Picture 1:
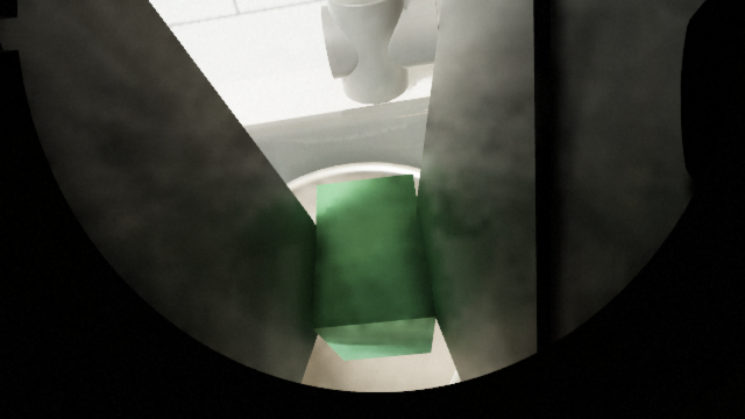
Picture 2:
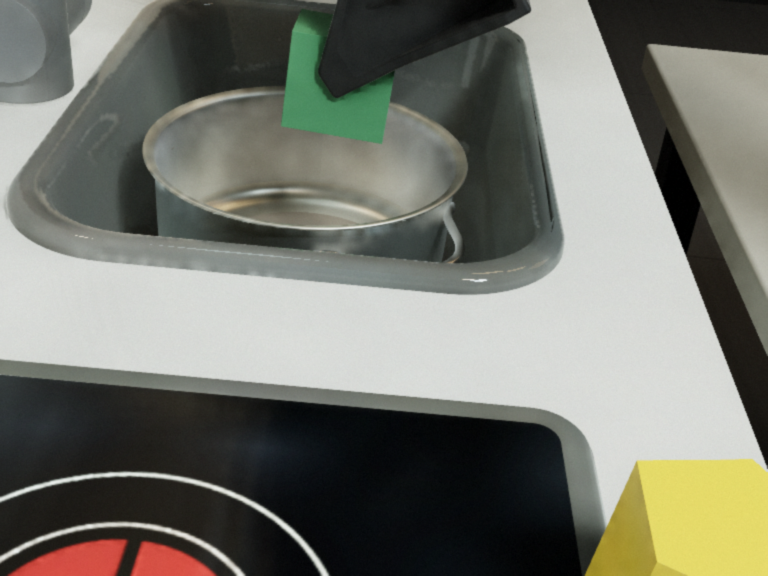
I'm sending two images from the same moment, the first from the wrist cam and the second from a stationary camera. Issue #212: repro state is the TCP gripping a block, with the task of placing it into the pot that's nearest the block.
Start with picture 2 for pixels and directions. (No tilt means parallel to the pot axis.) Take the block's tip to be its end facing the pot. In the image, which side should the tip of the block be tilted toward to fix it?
Right

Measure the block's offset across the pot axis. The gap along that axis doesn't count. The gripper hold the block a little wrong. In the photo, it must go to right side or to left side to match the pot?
Left side

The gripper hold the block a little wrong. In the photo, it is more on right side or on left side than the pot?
Right side

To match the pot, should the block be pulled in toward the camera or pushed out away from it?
Pulled in

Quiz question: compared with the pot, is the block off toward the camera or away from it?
Away from it

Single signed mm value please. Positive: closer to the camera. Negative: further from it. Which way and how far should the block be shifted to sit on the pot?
10.5
